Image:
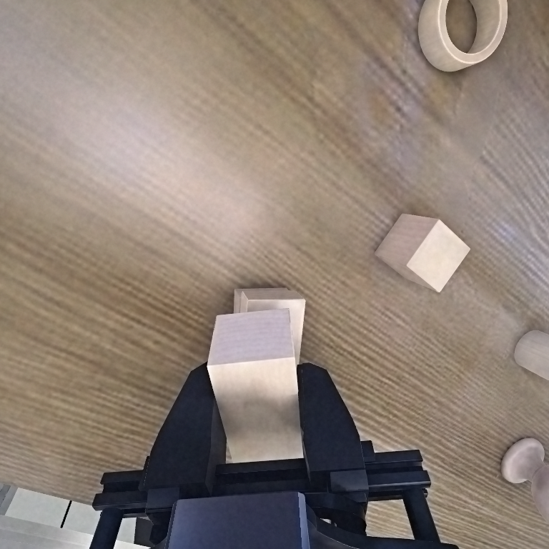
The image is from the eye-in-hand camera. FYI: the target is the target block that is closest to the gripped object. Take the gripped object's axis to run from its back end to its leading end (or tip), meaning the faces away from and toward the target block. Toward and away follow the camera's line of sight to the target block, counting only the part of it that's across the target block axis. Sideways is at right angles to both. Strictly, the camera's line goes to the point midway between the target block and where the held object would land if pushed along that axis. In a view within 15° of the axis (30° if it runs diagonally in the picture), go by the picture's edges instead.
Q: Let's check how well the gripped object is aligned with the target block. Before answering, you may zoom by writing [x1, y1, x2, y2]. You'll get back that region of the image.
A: [150, 200, 390, 440]
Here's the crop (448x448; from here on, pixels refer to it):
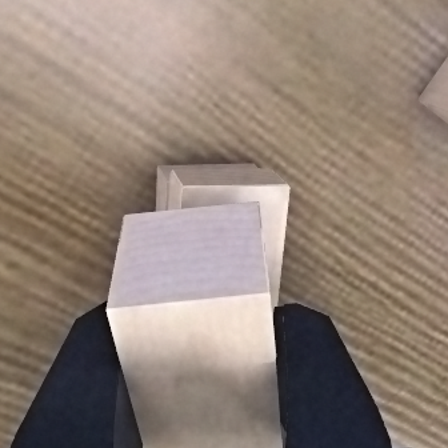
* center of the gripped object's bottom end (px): (208, 311)
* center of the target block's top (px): (228, 296)
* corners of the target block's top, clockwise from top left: (180, 186), (292, 184), (270, 392), (166, 404)
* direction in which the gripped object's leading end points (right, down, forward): [-0.03, -0.50, 0.87]
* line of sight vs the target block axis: 33 degrees
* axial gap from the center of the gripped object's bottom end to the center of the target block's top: 12.0 mm
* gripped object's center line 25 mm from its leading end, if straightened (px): (238, 373)
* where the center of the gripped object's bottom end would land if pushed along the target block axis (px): (196, 288)
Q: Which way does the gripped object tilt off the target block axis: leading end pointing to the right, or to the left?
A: right
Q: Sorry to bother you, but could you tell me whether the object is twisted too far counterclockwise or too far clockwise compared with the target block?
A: Counterclockwise
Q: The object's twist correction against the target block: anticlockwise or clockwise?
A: The twist correction is clockwise.
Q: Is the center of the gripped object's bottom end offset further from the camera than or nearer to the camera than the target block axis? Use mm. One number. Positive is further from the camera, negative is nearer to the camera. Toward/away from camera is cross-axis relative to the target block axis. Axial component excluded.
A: -6.9
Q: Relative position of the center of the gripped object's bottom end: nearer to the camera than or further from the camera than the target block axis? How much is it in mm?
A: nearer, 6.9 mm
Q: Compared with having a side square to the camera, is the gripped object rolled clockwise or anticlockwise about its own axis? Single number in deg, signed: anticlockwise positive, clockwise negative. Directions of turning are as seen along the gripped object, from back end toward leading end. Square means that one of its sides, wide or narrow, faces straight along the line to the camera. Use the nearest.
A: 7
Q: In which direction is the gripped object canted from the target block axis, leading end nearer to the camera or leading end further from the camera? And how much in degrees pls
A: nearer, 8 degrees
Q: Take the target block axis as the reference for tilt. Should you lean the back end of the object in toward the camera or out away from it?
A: toward
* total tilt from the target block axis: 20 degrees
